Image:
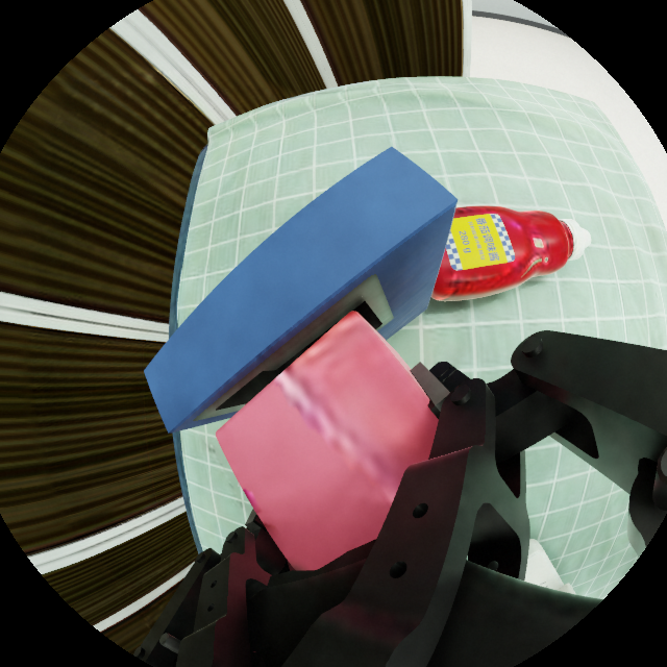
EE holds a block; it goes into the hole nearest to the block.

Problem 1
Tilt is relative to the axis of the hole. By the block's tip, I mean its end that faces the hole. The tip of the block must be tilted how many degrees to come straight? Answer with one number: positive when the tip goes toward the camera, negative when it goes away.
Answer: +11°
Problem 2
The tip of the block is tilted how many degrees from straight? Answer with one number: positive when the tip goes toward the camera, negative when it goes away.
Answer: -11°
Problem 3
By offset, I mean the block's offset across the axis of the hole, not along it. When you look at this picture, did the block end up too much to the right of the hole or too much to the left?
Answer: left
